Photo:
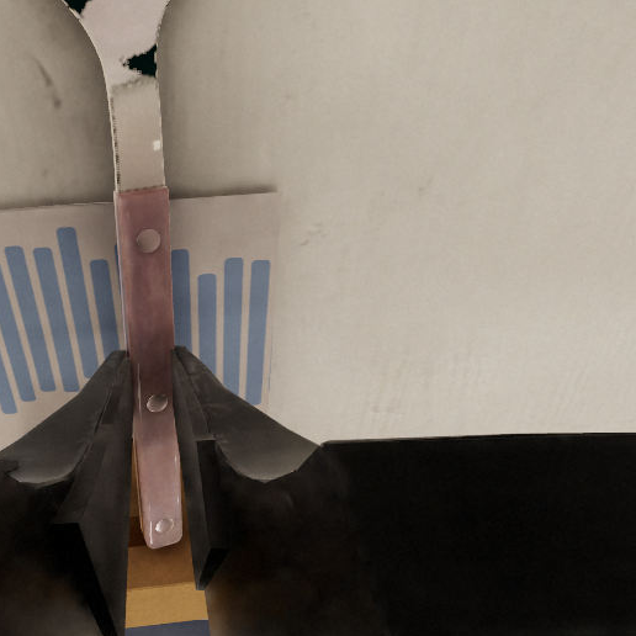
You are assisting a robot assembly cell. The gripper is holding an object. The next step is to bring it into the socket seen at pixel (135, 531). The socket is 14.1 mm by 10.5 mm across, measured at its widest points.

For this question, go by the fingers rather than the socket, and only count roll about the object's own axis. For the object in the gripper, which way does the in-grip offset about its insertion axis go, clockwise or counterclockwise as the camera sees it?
counterclockwise
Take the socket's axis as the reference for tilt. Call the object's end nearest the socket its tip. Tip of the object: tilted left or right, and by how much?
Left by 2°
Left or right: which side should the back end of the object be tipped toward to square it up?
Left
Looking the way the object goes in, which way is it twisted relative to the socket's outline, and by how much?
Counterclockwise, 13°
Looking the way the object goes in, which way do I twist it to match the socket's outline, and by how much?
Clockwise, 13°
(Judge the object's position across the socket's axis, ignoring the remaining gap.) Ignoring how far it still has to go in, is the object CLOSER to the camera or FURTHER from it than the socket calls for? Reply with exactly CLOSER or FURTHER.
CLOSER
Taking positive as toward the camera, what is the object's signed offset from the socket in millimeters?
+4.6 mm
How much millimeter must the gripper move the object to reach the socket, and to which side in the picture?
8.2 mm to the left
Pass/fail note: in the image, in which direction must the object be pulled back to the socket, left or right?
Left
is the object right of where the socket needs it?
yes
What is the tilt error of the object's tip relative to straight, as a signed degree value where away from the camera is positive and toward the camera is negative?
-8°
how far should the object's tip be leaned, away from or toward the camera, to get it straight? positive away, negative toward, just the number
+8°
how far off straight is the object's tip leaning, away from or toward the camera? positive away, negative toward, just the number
-8°
